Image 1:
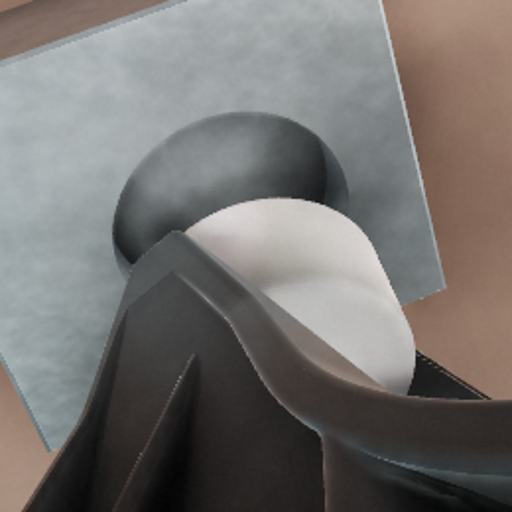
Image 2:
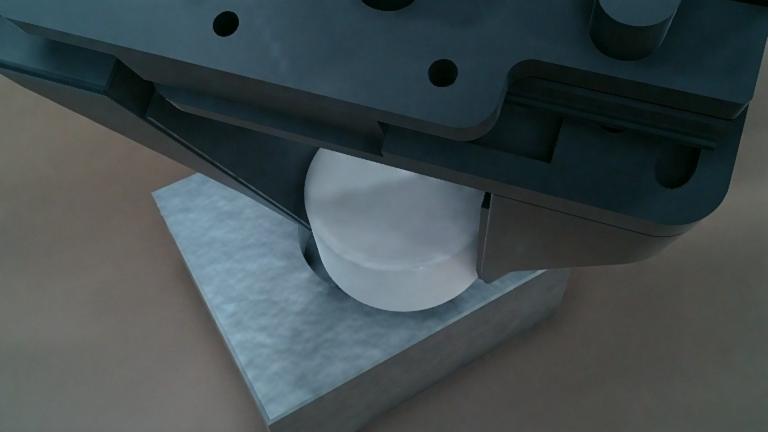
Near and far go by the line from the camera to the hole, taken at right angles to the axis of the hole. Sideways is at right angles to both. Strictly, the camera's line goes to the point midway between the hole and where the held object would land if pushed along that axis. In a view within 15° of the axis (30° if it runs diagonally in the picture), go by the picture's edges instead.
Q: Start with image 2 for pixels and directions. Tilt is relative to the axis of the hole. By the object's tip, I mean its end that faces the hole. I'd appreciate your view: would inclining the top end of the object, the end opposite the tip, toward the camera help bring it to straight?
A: No

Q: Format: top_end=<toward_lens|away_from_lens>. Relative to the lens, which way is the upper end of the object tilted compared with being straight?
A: top_end=toward_lens

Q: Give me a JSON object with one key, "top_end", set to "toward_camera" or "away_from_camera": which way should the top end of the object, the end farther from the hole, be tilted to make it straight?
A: {"top_end": "away_from_camera"}

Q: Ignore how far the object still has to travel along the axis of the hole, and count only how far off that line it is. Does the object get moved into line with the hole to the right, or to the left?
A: left

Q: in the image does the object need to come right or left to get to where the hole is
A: left

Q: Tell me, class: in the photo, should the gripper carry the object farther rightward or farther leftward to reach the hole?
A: It should carry it farther leftward.

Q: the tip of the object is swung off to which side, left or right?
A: right

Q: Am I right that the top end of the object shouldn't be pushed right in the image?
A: No

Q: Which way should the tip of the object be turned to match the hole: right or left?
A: Left

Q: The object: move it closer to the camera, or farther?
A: Farther

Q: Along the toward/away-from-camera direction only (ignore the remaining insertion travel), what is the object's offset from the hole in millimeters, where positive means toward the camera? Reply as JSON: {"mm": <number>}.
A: {"mm": 8.1}

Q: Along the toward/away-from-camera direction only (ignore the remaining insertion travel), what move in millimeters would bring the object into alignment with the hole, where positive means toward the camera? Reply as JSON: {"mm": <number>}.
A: {"mm": -8.1}
